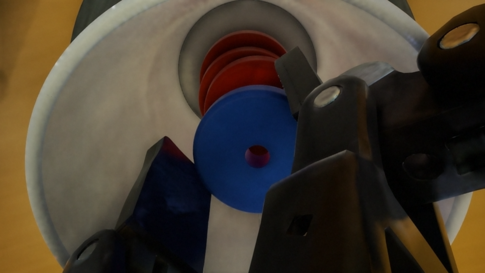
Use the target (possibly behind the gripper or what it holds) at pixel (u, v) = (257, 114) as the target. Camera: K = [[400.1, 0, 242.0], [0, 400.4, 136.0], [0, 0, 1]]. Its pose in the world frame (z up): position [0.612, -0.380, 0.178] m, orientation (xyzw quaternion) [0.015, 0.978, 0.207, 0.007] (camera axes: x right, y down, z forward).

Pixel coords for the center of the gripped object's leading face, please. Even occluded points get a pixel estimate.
(259, 144)

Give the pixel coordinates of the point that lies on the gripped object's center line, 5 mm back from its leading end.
(258, 150)

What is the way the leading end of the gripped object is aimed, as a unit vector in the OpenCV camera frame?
[0.10, -0.32, 0.94]

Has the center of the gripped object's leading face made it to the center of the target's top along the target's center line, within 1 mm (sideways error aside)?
No

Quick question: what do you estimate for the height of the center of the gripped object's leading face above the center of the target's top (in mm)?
19.4 mm

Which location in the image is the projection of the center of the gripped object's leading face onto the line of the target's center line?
(259, 137)

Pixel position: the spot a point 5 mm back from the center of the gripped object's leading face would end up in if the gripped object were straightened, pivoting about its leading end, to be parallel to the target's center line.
(259, 152)

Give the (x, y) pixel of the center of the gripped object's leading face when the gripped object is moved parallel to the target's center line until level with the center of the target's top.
(257, 120)

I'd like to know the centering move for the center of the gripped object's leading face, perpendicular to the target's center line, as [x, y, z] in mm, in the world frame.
[-0.1, -2.2, 0.0]

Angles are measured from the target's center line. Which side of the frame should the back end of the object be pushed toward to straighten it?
Right

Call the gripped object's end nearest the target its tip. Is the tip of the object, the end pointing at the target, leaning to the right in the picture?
Yes

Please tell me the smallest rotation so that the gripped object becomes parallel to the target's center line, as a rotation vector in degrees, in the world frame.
[-5, -5, 0]

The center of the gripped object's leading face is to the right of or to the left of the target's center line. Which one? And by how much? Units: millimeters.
Left, 0.2 mm

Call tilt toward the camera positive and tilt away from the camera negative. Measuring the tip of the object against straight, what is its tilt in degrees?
-6°

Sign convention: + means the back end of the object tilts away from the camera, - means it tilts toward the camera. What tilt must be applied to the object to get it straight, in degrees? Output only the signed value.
+6

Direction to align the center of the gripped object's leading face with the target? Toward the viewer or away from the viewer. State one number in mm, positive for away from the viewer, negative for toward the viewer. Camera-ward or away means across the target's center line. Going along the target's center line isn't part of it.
-2.2
